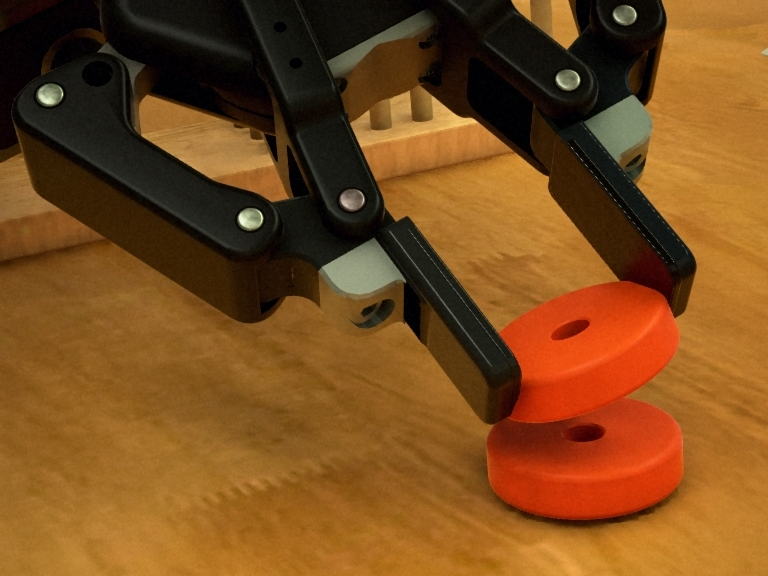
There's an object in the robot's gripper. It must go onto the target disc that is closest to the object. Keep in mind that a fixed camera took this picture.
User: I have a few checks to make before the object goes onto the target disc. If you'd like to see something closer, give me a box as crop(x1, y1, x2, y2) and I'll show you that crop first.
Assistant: crop(328, 136, 768, 576)
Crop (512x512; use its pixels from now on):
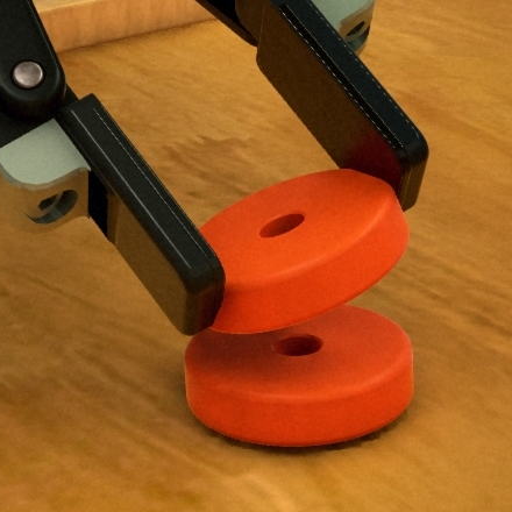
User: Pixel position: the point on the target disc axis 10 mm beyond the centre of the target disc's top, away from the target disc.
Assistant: [294, 289]
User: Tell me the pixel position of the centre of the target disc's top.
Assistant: [297, 344]
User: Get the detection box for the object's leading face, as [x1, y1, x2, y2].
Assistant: [195, 215, 412, 337]
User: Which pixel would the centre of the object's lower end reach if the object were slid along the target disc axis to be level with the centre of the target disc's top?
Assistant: [305, 348]
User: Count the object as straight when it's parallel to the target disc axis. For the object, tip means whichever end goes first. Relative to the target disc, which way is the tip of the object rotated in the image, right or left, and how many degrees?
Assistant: Right, 18 degrees
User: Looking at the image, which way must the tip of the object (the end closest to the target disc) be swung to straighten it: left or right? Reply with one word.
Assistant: left
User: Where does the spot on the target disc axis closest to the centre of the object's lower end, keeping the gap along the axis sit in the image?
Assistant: [293, 271]
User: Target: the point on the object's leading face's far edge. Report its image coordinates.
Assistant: [299, 228]
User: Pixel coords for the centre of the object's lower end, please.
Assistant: [302, 274]
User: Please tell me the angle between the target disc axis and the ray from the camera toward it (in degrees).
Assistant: 65
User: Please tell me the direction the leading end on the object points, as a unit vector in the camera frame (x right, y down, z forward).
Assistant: [0.39, 0.86, 0.32]
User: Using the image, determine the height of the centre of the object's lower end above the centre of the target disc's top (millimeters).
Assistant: 13.2
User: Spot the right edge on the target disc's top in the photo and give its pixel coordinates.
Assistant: [412, 340]
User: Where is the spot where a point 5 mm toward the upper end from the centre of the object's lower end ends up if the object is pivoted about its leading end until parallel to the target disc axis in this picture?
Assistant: [300, 246]
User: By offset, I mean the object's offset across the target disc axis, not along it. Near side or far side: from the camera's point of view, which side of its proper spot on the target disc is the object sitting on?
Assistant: Near side
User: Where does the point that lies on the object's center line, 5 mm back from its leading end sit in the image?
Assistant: [291, 248]
